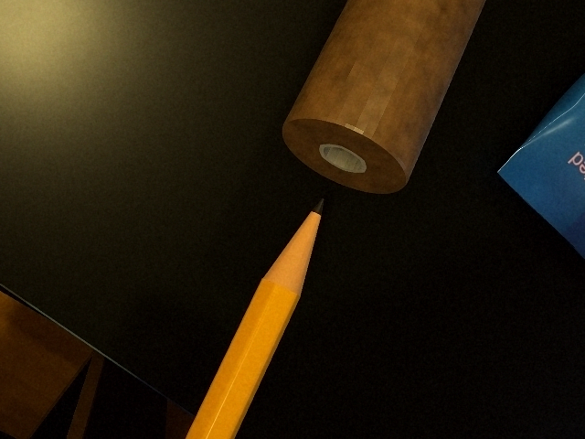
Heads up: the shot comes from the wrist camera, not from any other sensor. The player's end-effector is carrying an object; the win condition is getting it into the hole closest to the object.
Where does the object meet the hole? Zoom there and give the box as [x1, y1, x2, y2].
[150, 80, 460, 390]
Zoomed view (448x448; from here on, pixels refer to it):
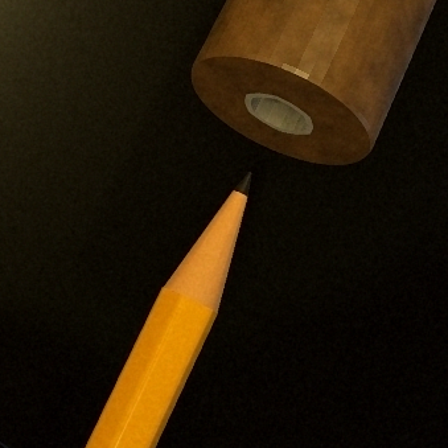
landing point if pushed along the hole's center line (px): [283, 102]
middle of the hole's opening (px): [278, 114]
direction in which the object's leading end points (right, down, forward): [0.43, -0.89, 0.16]

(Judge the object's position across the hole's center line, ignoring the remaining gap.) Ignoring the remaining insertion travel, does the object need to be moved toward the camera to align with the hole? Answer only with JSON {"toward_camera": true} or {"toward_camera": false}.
{"toward_camera": false}

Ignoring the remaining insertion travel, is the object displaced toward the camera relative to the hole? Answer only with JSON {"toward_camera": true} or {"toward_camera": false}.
{"toward_camera": true}
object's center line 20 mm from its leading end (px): [179, 323]

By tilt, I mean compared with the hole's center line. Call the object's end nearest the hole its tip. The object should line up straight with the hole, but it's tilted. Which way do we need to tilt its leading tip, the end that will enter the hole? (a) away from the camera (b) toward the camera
a

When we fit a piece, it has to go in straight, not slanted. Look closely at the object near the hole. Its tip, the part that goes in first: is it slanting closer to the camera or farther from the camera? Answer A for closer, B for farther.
A
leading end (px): [250, 172]
